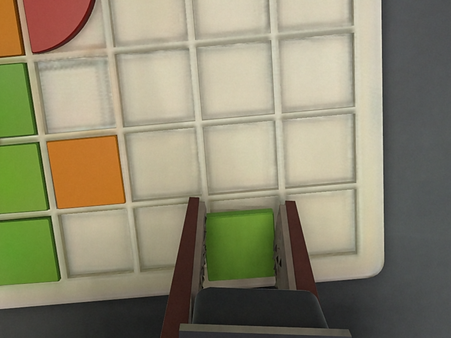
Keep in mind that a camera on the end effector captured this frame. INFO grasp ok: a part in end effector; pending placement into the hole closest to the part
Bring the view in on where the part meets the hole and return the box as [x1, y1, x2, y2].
[180, 180, 330, 330]
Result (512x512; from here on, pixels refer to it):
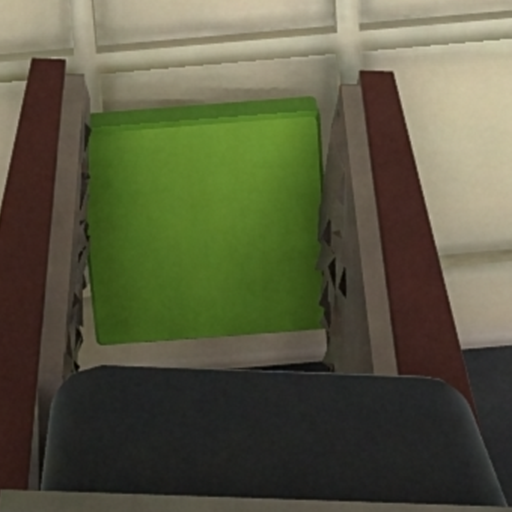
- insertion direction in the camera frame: [0.01, -0.20, 0.98]
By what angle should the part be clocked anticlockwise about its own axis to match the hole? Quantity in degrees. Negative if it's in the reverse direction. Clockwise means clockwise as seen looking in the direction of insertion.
-1
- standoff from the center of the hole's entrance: 3 mm
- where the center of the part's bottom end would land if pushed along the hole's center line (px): [203, 204]
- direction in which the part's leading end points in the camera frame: [0.00, -0.30, 0.95]
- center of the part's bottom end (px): [204, 214]
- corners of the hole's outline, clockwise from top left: [96, 69], [339, 53], [351, 279], [114, 294]
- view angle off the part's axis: 26°
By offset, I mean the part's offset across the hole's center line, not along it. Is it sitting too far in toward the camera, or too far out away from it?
Too far out away from it
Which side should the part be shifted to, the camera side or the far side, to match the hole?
The camera side, 3 mm.
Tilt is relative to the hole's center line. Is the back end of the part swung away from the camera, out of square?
Yes
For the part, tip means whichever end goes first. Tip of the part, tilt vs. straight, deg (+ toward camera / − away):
6°
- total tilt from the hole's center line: 6°
